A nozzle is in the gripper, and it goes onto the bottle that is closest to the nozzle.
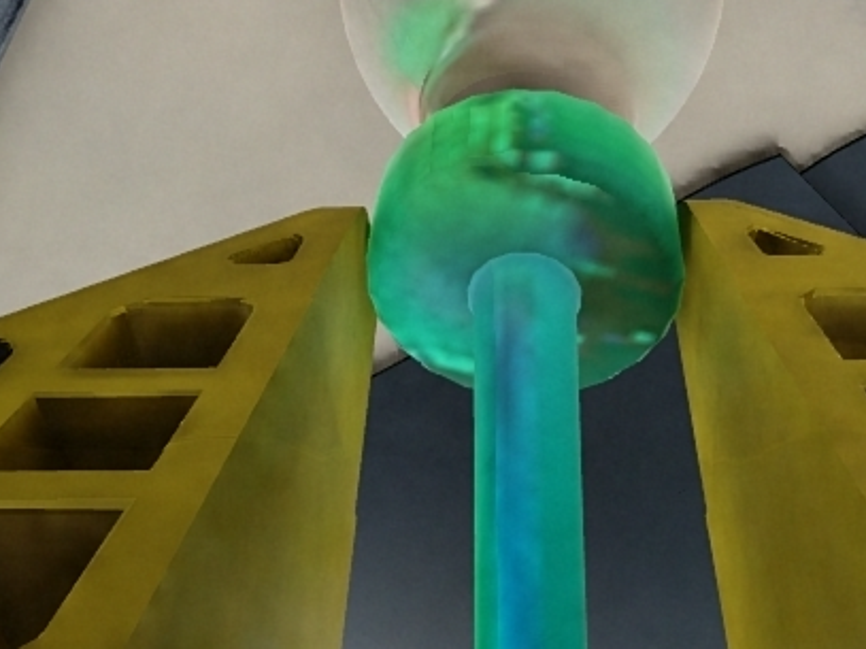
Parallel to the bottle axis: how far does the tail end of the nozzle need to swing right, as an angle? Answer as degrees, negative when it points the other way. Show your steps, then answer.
Leading end at [524, 211]
30 mm back along its center line: [523, 446]
If it were straight, that would be at [519, 452]
The difference has a component of 4.2 px right
At about 12.37 px/mm, that's 4.2 / 12.37 = 0.3 mm
Its tail end leans asin(0.3 / 30) = 1° that way, so its leading end points left
Answer: -1

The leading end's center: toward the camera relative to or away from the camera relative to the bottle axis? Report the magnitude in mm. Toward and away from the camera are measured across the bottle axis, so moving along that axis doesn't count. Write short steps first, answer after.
Leading end at [524, 211], bottle at [526, 157]
Gap along the axis ≈ 12.0 mm
Pushed straight on, it lands at [526, 146]
Its miss has a component of 11.0 px toward the camera
Scale that way ≈ 6.8 px/mm
Offset = 11.0 / 6.8 = 1.6 mm
Answer: Toward, 1.6 mm

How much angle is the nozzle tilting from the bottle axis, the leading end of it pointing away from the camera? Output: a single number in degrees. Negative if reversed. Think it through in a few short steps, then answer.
If it were straight, the nozzle would be seen about 40° from end-on
It's seen about 38° from end-on
Its tail end leans 40 - 38 = 2° toward the camera, so its leading end points away from the camera
Answer: 2

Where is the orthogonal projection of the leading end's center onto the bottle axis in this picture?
[524, 223]
